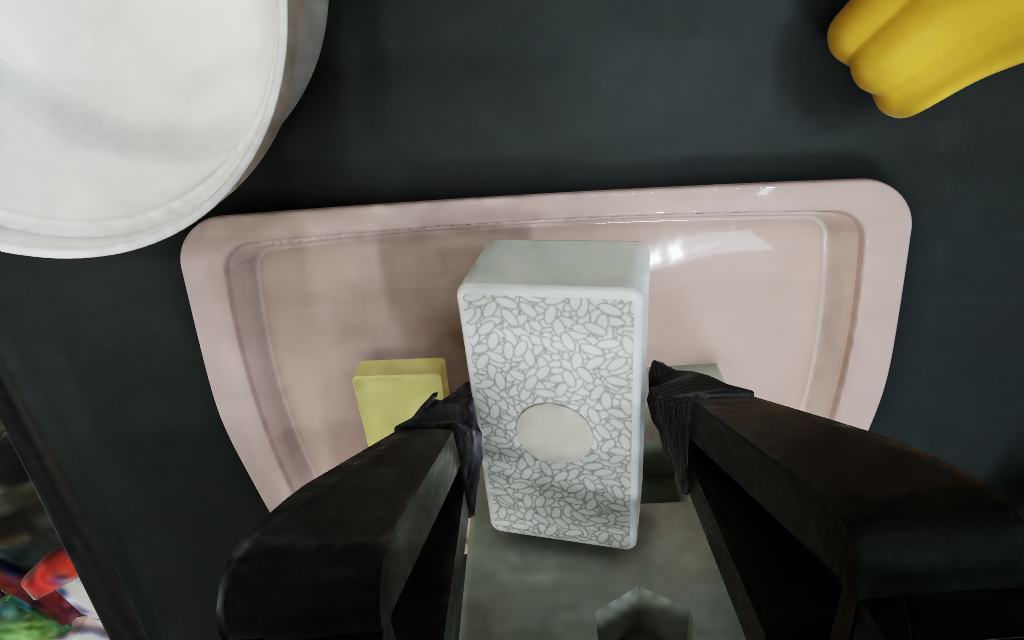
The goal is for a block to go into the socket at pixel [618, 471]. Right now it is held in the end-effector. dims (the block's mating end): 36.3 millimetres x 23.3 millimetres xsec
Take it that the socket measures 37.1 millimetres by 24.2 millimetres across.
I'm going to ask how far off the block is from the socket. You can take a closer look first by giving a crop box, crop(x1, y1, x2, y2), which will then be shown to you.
crop(300, 60, 880, 640)
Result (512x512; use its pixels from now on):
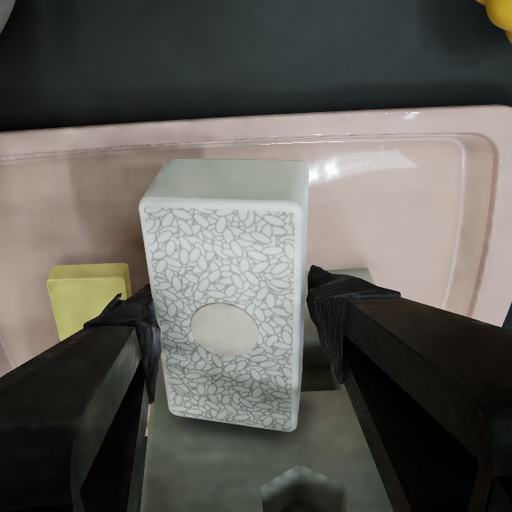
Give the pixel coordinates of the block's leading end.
[238, 394]
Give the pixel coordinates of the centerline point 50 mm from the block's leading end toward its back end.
[228, 254]
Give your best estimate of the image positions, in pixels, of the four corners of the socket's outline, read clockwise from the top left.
[221, 340], [331, 334], [348, 389], [223, 395]
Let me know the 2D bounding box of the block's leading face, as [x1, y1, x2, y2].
[170, 360, 301, 435]
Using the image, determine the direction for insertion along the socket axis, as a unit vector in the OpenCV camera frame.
[0.09, 0.85, 0.51]
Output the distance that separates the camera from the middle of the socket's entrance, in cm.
18.2 cm
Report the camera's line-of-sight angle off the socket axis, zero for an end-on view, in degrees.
45 degrees
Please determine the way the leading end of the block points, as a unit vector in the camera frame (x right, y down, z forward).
[0.09, 0.85, 0.51]
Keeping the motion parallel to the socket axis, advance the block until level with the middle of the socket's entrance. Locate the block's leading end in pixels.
[238, 401]
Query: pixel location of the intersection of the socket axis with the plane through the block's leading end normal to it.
[280, 356]
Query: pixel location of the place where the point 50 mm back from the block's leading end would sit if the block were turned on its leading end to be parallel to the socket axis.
[229, 254]
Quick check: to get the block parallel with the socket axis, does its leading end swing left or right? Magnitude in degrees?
0 degrees
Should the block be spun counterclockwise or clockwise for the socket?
Counterclockwise
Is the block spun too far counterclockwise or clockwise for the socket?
Clockwise
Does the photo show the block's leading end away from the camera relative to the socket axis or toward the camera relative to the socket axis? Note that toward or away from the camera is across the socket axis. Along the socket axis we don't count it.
Toward
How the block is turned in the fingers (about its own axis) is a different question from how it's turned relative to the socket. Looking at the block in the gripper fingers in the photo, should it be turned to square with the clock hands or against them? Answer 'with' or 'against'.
against
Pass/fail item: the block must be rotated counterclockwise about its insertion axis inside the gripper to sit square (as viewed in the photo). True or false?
True
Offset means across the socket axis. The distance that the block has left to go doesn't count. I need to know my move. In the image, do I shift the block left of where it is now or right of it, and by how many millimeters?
Right of it, 13.3 mm
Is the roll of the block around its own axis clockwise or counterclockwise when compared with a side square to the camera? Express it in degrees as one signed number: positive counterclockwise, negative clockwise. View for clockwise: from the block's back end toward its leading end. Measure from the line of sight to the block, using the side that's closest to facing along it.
-12
